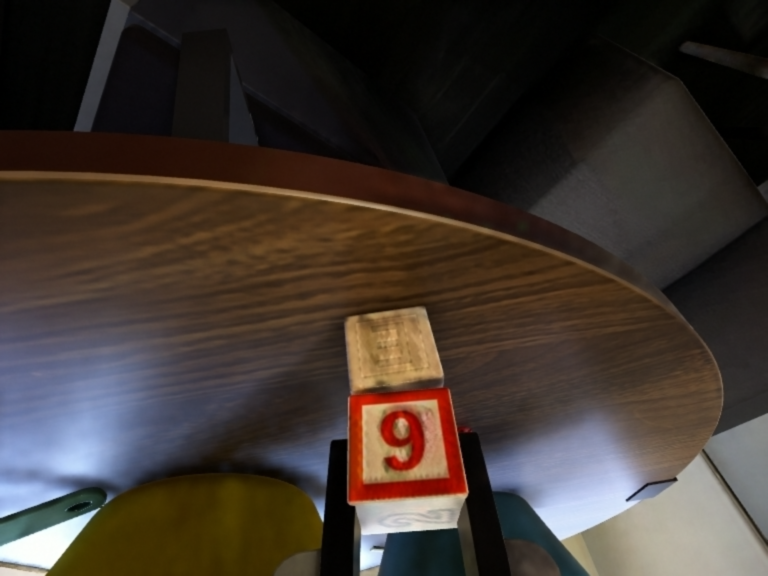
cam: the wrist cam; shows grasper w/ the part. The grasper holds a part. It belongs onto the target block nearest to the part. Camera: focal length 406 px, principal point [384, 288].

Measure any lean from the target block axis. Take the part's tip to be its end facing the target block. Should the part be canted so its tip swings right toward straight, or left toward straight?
Left
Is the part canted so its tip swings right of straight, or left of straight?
Right
